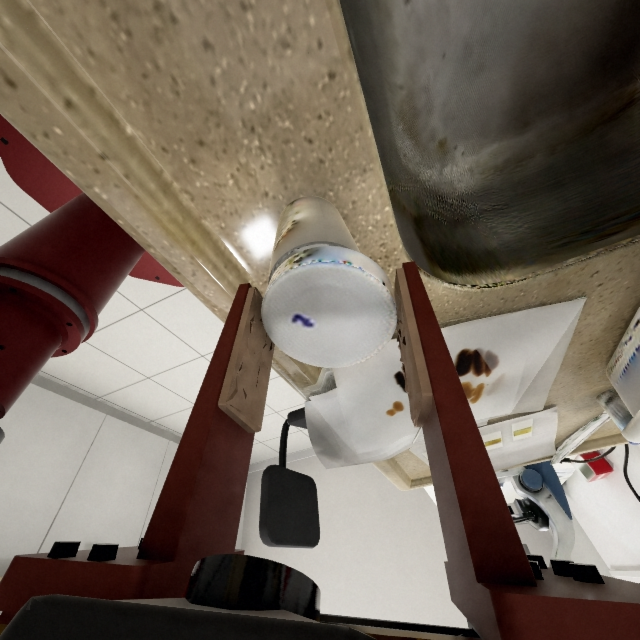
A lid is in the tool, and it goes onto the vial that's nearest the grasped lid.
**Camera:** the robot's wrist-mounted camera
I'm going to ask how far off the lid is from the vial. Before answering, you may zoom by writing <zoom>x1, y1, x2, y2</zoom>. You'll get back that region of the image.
<zoom>180, 160, 410, 390</zoom>
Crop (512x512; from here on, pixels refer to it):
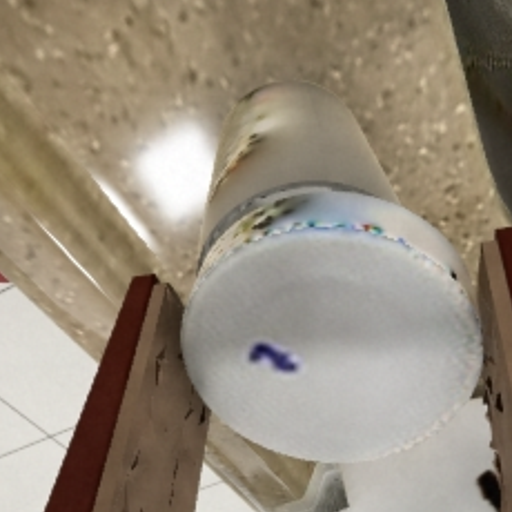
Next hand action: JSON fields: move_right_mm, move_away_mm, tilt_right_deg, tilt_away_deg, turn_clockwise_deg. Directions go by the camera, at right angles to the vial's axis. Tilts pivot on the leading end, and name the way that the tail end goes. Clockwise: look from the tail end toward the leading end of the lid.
{"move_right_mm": -2.7, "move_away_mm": 3.2, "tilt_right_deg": 9, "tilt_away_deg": 7, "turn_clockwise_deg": 0}
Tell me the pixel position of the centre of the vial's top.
(309, 284)
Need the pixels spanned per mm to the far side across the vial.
4.6
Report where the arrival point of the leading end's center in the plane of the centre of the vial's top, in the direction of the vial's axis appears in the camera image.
(322, 266)
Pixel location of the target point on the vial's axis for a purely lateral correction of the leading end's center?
(318, 341)
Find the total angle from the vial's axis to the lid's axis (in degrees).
12°
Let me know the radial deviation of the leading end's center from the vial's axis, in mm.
4.2 mm
